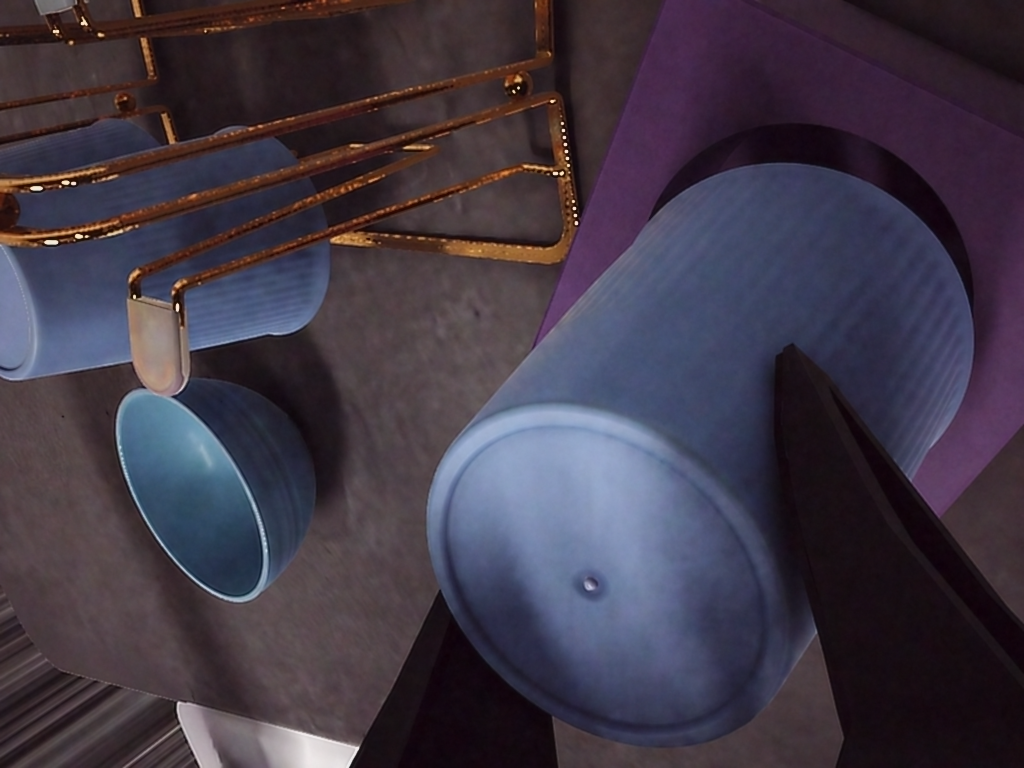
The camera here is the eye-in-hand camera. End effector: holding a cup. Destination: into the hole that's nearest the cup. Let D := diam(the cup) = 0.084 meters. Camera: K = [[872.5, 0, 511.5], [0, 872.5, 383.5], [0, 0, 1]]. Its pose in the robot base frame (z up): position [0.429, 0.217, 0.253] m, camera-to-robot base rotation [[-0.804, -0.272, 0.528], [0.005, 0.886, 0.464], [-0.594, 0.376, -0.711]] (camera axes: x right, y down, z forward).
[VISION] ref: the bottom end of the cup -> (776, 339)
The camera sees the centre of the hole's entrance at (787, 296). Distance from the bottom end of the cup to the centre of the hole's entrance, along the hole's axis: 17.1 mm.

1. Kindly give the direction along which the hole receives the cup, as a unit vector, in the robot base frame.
[0.00, 0.00, -1.00]
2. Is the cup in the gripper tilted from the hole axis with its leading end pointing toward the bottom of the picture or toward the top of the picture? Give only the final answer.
down
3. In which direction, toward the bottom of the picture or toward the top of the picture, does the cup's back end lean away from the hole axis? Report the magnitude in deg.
up, 2.6 deg
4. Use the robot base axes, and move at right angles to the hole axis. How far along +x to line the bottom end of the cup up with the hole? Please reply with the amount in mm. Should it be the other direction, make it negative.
+4.6
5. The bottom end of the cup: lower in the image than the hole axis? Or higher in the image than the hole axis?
lower
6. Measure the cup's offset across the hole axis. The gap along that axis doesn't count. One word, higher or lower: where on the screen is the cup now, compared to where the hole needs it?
lower
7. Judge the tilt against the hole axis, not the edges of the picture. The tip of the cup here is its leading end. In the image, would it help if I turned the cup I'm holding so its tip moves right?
Yes
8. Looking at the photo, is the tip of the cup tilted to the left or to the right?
To the left.
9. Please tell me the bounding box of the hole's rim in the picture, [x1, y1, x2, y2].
[639, 123, 973, 448]
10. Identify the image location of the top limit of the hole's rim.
(814, 124)
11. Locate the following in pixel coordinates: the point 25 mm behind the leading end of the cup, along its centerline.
(748, 377)
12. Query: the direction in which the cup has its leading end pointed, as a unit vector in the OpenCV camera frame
[0.49, -0.37, 0.79]
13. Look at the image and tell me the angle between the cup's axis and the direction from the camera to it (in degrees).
23.6 deg
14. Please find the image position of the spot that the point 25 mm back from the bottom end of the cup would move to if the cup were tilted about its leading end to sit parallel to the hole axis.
(733, 378)
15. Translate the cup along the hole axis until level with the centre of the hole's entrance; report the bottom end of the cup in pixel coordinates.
(802, 316)
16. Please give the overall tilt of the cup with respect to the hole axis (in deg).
7.6 deg
